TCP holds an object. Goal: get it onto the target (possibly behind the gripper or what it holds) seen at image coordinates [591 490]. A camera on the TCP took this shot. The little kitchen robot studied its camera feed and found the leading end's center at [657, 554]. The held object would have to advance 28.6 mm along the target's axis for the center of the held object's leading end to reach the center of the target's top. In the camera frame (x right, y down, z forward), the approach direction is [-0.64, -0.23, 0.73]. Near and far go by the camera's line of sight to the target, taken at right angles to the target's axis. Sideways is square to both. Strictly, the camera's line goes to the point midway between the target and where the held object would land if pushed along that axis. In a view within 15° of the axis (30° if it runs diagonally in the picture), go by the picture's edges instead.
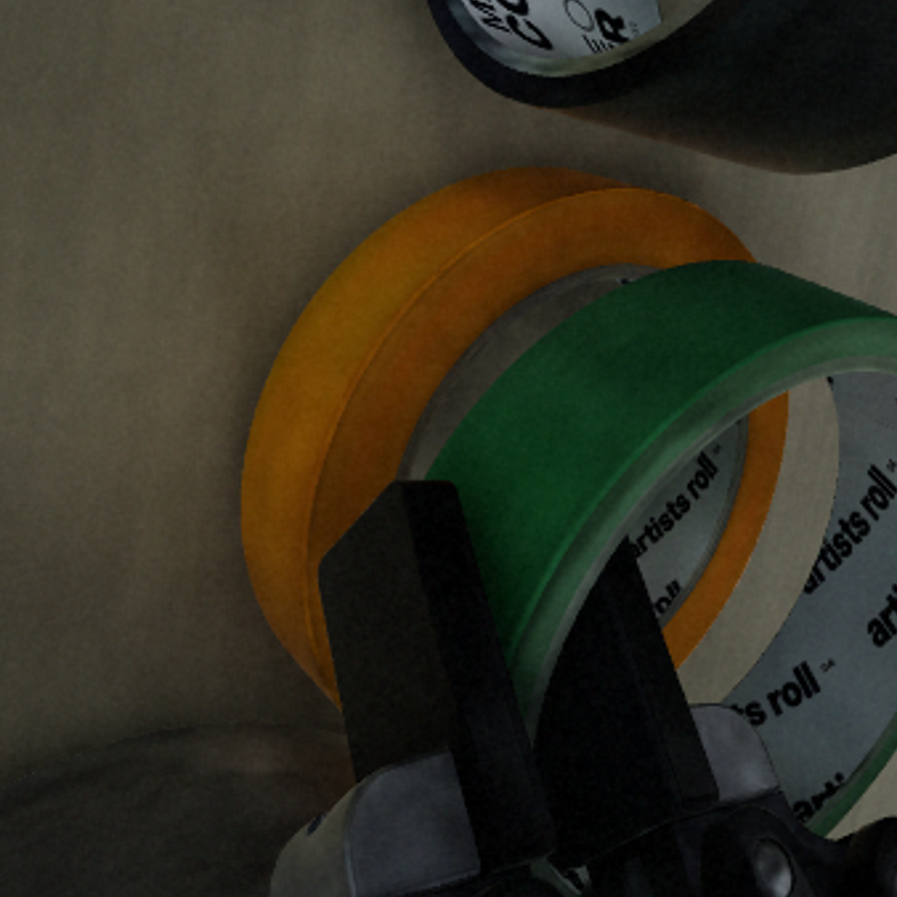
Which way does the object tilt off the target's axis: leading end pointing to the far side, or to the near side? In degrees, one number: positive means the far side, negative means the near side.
1
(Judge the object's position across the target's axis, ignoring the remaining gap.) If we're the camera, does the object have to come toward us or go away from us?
away from us
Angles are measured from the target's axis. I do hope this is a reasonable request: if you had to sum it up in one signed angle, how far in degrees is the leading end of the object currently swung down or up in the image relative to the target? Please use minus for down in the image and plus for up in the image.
+5°
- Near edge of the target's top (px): [366, 355]
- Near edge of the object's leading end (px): [445, 434]
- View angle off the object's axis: 52°
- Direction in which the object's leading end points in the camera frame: [-0.58, -0.31, 0.75]
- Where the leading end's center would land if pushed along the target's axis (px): [540, 484]
